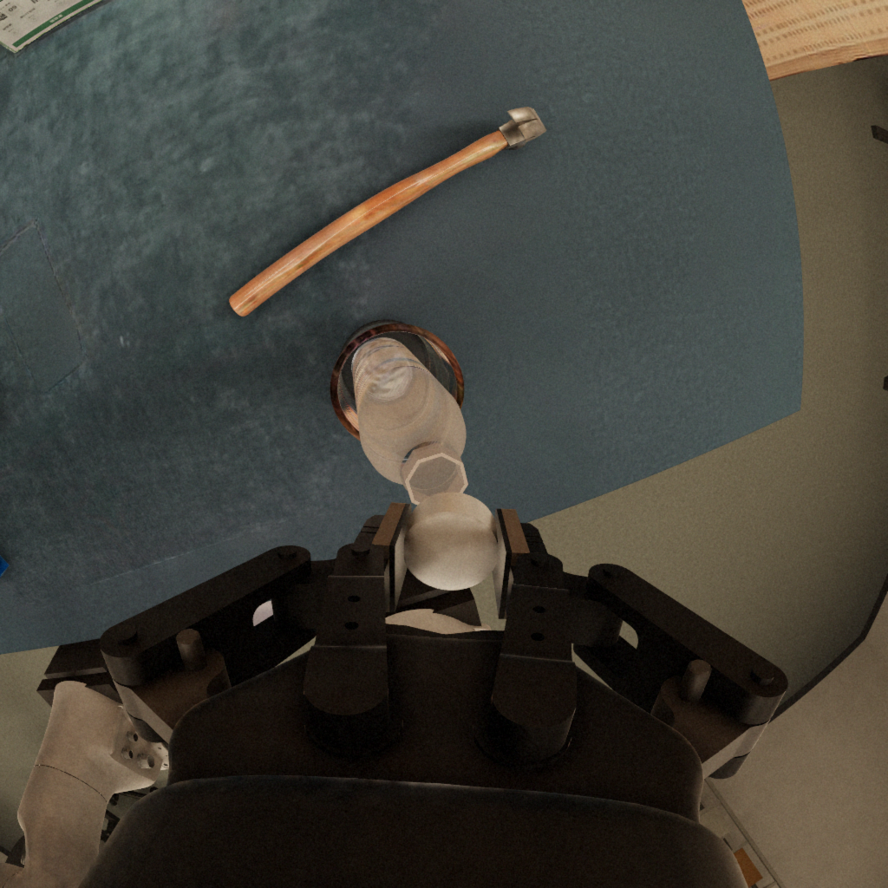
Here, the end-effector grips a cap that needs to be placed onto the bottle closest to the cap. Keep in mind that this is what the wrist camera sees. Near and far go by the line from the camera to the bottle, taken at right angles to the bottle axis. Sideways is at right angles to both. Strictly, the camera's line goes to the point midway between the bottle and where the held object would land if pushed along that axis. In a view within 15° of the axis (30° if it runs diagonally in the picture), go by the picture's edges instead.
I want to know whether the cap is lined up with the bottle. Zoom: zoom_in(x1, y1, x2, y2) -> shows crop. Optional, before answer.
zoom_in(320, 430, 520, 630)
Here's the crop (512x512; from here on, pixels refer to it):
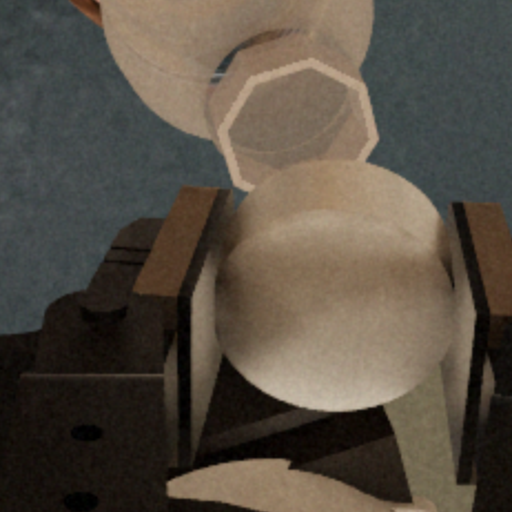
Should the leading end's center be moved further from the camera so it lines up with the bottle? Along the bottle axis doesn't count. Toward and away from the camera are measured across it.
no
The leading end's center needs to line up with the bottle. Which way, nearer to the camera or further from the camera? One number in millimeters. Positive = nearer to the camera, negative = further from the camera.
5.5
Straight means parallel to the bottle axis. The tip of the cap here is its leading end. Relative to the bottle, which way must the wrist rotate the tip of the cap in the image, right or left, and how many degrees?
Left, 14 degrees
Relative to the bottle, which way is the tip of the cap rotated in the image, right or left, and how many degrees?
Right, 14 degrees
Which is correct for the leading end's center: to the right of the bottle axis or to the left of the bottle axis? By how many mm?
left, 2.7 mm
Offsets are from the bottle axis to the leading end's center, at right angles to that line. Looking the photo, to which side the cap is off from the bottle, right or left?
Left
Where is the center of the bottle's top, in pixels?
[299, 135]
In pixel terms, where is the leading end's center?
[337, 260]
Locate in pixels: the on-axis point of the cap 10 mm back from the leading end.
[334, 302]
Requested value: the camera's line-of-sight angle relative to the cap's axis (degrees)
32 degrees
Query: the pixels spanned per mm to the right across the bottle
6.6
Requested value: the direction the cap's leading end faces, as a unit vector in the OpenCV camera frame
[0.05, -0.35, 0.93]
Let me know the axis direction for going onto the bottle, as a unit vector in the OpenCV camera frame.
[-0.22, -0.34, 0.91]
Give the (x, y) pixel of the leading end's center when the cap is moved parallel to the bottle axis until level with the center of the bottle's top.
[297, 172]
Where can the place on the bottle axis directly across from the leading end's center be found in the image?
[340, 220]
